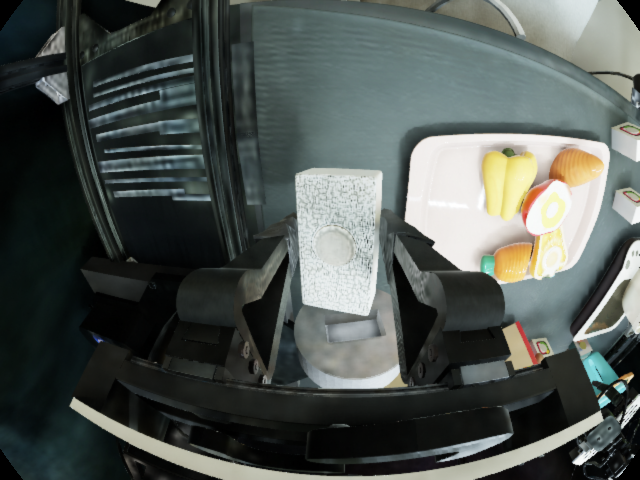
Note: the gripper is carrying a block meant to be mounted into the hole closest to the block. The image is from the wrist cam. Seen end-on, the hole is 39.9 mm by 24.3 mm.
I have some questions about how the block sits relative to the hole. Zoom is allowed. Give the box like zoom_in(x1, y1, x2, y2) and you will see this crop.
zoom_in(150, 120, 430, 400)
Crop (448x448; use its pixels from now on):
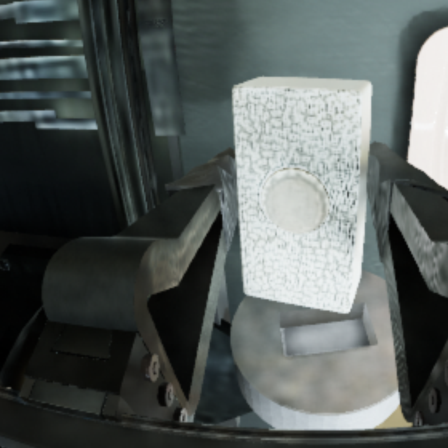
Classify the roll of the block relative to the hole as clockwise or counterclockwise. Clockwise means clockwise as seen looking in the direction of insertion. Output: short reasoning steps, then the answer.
Across its leading end, its midline runs from (254, 278) to (355, 296)
Matched to the hole, that would run from (250, 291) to (354, 283)
So it's rolled about 25° clockwise
=> clockwise
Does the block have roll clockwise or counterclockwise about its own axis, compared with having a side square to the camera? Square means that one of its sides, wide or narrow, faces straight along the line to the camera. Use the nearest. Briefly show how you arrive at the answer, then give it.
Across its leading end, its midline runs from (254, 278) to (355, 296)
Square to the camera, that would run from (250, 286) to (355, 288)
So it's rolled about 15° clockwise
=> clockwise
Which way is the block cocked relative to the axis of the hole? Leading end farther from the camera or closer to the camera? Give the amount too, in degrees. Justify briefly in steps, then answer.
If it were straight, the block would be seen about 43° from end-on
It's seen about 54° from end-on
Its tail end leans 54 - 43 = 11° farther from the camera, so its leading end points closer to the camera
=> closer, 11°
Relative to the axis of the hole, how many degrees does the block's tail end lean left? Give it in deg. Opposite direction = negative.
1
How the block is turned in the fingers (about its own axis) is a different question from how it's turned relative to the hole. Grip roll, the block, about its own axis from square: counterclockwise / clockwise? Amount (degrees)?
clockwise, 15°
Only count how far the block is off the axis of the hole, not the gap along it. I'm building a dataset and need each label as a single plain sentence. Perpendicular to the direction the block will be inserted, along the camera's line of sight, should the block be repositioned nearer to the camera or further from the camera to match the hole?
It should be repositioned further from the camera.
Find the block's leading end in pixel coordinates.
(303, 287)
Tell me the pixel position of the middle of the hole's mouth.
(327, 328)
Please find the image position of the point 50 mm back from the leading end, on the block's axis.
(305, 146)
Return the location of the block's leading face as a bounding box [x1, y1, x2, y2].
[242, 264, 360, 315]
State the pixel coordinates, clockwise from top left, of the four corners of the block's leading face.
(264, 264), (360, 279), (349, 315), (242, 295)
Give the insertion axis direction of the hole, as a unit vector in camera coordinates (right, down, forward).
[0.04, 0.83, 0.56]
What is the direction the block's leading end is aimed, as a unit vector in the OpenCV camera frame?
[0.02, 0.92, 0.39]
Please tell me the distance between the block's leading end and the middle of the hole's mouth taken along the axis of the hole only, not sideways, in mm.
39.6 mm
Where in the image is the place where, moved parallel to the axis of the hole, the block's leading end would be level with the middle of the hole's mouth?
(301, 352)
